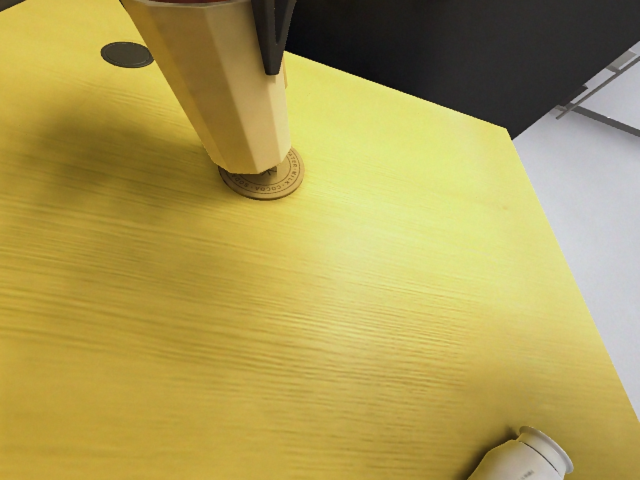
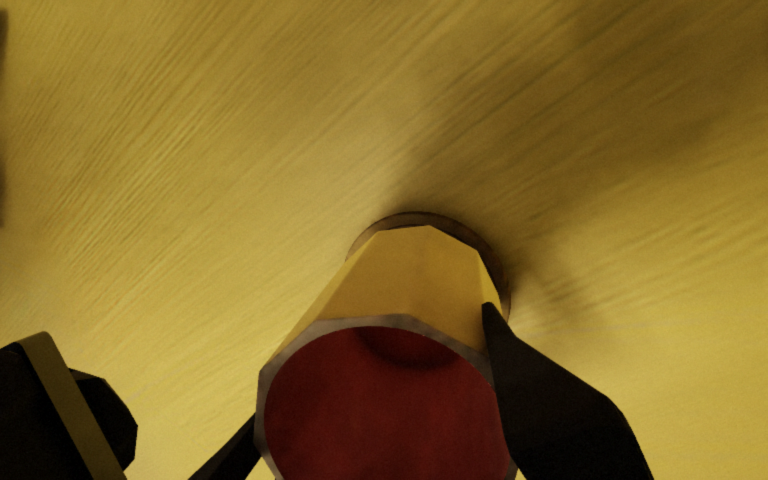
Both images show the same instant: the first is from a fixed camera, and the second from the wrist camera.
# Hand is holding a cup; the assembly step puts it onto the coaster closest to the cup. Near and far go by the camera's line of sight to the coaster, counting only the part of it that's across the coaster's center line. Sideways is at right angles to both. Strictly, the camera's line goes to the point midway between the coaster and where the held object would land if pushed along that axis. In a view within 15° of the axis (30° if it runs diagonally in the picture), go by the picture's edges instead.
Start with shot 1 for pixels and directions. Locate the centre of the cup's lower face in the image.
(251, 147)

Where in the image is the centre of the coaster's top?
(263, 163)

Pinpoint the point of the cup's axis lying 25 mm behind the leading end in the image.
(244, 123)

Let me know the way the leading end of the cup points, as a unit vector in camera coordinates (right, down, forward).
[-0.02, 0.48, 0.88]

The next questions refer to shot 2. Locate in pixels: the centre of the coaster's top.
(420, 296)

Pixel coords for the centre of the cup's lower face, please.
(415, 301)

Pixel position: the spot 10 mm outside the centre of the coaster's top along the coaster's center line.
(415, 305)

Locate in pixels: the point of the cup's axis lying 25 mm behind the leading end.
(410, 323)

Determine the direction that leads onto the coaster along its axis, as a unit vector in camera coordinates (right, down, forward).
[0.34, -0.34, 0.87]

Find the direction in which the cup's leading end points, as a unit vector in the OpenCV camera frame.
[0.16, -0.28, 0.95]

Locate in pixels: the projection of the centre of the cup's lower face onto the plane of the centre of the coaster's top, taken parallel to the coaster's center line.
(427, 281)

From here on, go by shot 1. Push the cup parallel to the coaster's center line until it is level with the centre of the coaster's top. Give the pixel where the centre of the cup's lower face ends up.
(253, 164)

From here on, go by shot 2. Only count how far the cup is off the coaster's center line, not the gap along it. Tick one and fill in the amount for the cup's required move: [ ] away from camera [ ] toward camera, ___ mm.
Away from camera, 10.9 mm

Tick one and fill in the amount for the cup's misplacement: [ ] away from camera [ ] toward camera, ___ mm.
Toward camera, 10.9 mm

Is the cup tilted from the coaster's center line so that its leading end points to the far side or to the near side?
far side

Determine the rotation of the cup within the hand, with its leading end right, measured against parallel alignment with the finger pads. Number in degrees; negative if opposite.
0.5

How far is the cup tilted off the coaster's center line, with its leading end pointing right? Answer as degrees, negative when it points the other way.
-7.3

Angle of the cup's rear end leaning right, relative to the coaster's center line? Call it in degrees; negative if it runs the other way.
7.3
